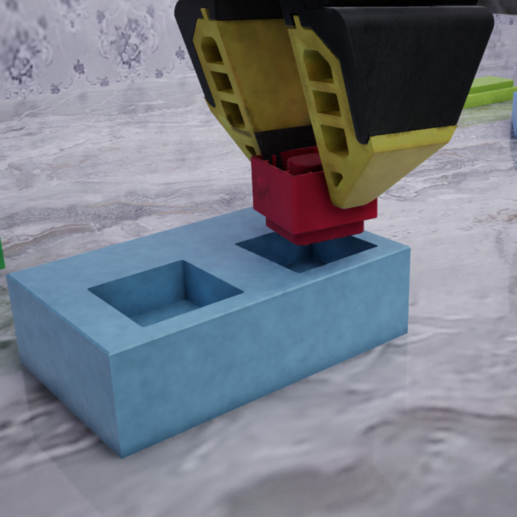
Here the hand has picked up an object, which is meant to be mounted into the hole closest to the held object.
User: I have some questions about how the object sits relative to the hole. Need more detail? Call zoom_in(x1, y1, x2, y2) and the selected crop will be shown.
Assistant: zoom_in(170, 50, 480, 360)
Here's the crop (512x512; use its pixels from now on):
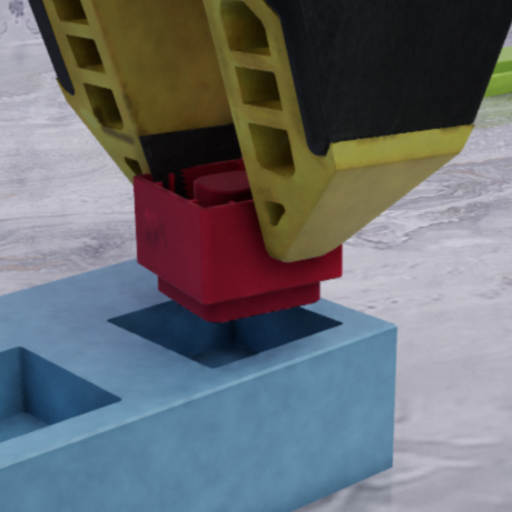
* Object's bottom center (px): (237, 294)
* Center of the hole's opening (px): (223, 321)
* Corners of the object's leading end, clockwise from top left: (152, 288), (261, 266), (326, 301), (210, 326)
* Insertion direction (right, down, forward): [0.04, 0.93, 0.38]
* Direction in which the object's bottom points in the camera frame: [0.05, 0.93, 0.37]
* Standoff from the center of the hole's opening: 5.2 mm
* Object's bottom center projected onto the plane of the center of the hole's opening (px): (238, 317)
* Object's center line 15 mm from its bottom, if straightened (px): (236, 225)
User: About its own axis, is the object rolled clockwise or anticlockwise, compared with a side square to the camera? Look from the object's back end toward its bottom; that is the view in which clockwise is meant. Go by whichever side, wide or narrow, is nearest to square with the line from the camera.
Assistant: Anticlockwise
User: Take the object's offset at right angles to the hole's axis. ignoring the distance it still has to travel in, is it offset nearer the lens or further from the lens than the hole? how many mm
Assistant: further from the lens, 2.2 mm
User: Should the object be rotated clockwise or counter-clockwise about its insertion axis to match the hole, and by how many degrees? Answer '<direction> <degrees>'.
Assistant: counter-clockwise 12
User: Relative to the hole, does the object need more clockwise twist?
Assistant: No.
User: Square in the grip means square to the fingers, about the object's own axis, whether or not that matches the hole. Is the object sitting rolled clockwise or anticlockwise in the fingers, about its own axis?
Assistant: Clockwise
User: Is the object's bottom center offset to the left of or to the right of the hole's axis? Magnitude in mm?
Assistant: 3.1 mm right
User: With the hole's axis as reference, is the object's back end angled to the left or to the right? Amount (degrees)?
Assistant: 1° left
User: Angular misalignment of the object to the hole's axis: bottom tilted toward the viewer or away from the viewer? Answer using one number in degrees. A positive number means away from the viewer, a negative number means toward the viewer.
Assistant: -1
